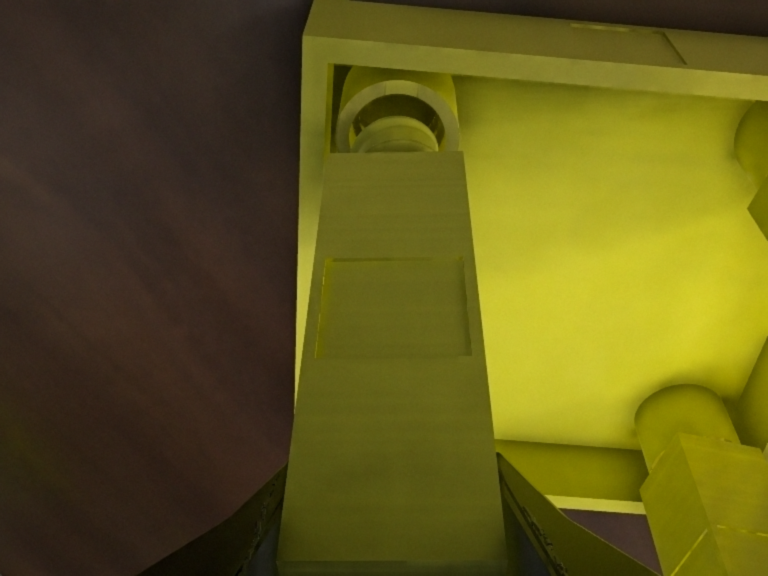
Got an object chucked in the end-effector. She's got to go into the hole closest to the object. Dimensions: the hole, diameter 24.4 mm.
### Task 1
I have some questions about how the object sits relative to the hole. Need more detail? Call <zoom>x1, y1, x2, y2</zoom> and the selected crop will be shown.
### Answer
<zoom>170, 0, 560, 390</zoom>
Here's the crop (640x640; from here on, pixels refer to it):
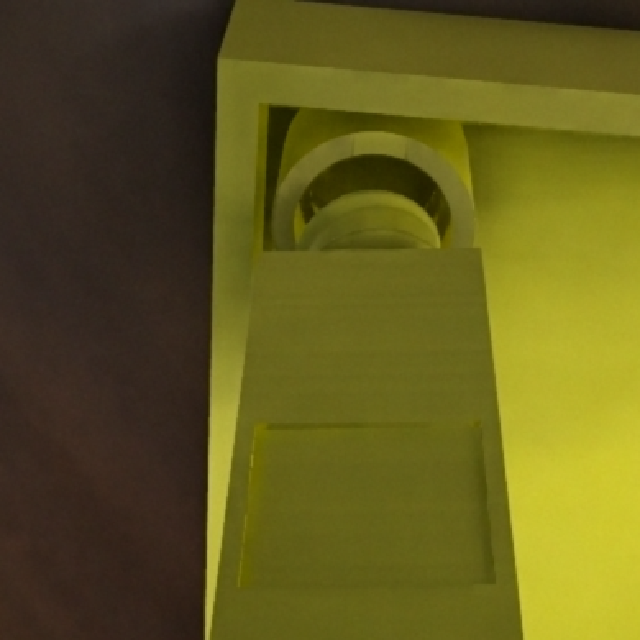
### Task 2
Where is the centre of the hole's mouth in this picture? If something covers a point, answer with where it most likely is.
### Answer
(373, 228)
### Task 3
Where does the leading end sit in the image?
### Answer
(373, 245)
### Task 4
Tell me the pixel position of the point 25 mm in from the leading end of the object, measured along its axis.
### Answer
(372, 339)
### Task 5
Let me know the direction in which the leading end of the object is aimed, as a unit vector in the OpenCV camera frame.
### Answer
[0.01, -0.65, 0.76]
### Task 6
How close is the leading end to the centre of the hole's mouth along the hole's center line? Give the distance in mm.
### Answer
5 mm
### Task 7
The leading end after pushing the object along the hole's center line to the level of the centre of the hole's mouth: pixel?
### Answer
(373, 231)
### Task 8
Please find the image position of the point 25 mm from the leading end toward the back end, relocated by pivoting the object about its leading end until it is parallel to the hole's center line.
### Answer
(370, 325)
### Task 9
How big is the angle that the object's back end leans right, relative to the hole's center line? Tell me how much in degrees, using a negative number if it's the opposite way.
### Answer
1
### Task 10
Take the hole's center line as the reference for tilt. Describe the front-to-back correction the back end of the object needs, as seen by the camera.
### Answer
Leaning toward the camera
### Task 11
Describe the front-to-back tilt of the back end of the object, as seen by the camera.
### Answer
Leaning away from the camera
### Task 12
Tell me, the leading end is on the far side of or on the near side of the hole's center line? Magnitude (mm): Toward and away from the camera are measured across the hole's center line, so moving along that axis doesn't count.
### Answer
0 mm
